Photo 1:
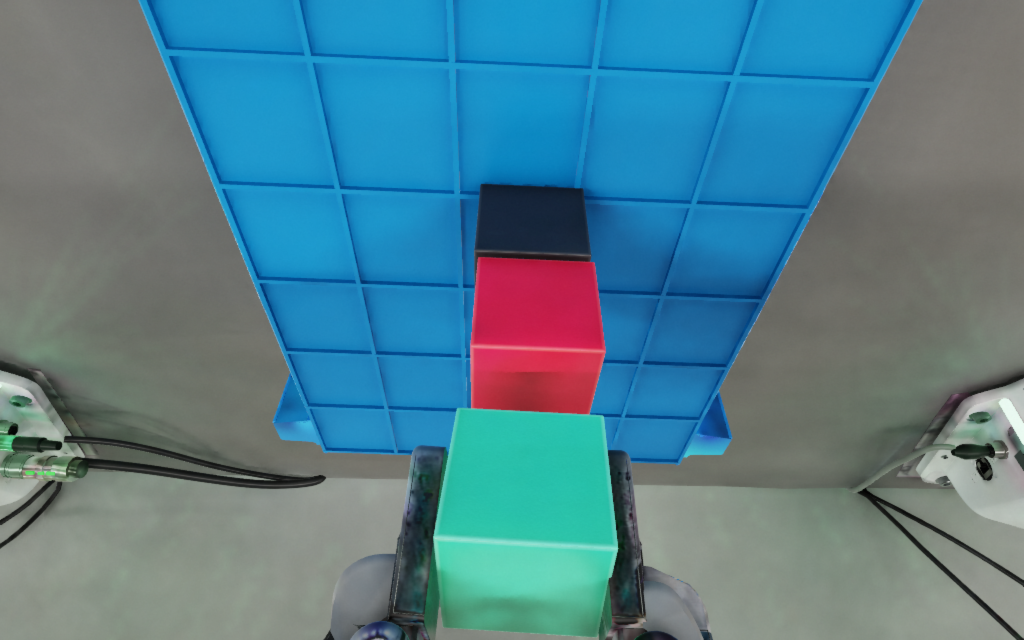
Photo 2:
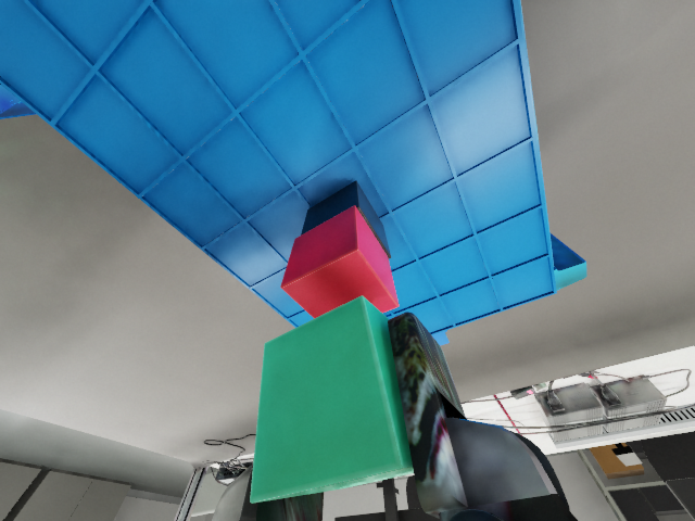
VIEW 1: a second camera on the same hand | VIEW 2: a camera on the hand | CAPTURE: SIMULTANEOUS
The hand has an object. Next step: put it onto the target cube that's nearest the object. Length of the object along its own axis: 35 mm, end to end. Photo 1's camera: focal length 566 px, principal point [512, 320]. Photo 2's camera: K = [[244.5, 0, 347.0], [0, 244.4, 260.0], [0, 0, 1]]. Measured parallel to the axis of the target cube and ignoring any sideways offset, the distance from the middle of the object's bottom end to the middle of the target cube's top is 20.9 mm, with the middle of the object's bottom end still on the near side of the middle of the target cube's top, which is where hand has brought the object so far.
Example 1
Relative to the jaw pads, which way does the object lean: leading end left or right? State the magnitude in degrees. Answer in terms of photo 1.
right, 1°
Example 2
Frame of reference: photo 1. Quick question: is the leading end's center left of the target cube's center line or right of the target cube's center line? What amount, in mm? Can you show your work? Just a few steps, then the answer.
Leading end at [527, 459], target cube at [533, 389]
Gap along the axis ≈ 20.9 mm
Pushed straight on, it lands at [527, 391]
Its miss has a component of 6.3 px left
Scale that way ≈ 3.58 px/mm
Offset = 6.3 / 3.58 = 1.8 mm
Answer: left, 1.8 mm
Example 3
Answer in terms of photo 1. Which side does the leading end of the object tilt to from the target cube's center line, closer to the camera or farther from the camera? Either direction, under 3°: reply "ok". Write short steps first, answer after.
If it were straight, the object would be seen about 61° from end-on
It's seen about 50° from end-on
Its back end leans 61 - 50 = 11° closer to the camera, so its leading end points farther from the camera
Answer: farther
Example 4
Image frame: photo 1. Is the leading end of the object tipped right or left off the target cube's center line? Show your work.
Leading end at [527, 459]
30 mm back along its center line: [523, 569]
If it were straight, that would be at [527, 582]
The difference has a component of 4.3 px left
At about 4.63 px/mm, that's 4.3 / 4.63 = 0.9 mm
Its back end leans asin(0.9 / 30) = 2° that way, so its leading end points right
Answer: right
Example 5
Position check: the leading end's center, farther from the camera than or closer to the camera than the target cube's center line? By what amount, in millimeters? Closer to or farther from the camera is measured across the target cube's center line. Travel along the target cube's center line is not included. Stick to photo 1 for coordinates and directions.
farther, 1.4 mm
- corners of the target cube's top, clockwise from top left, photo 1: [469, 345], [607, 351], [587, 425], [470, 421]
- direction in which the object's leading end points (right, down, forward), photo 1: [0.05, -0.59, 0.81]
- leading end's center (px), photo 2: [342, 339]
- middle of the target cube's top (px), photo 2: [341, 297]
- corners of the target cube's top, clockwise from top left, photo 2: [278, 287], [358, 247], [400, 307], [329, 334]
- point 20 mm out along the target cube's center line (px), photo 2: [341, 341]
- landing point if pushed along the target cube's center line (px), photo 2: [343, 293]
